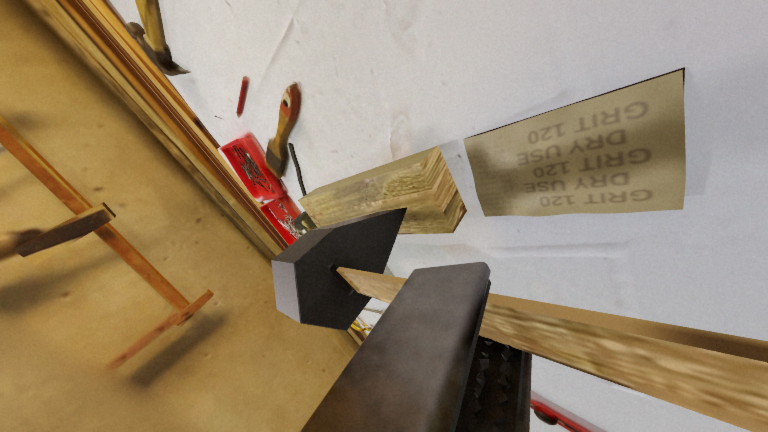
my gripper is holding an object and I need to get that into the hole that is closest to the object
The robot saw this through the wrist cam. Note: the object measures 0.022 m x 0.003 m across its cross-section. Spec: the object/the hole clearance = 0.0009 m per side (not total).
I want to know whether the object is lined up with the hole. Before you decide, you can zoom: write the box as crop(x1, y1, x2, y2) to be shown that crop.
crop(280, 170, 450, 340)
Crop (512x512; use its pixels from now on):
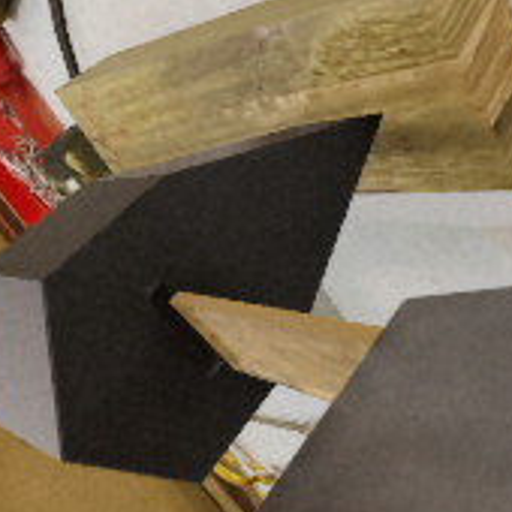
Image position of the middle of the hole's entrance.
(184, 329)
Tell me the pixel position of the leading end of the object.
(206, 330)
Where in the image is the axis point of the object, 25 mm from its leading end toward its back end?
(263, 346)
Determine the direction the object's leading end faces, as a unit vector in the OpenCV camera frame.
[-0.55, 0.12, 0.83]
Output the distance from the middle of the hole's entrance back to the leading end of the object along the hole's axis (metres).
0.0061
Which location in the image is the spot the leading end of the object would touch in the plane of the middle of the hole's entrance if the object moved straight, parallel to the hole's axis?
(191, 327)
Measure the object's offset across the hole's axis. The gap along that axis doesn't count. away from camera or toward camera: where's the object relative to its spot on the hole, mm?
away from camera, 1.6 mm
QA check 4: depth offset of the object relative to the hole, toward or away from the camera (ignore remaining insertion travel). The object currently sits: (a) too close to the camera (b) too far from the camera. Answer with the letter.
b
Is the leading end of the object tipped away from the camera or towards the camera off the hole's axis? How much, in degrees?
10° away
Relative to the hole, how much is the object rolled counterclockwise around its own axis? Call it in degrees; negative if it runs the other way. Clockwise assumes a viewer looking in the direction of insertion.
6
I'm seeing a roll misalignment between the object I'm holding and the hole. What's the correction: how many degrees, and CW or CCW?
6° CW
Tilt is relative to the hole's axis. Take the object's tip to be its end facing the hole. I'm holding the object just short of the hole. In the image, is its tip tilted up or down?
Up
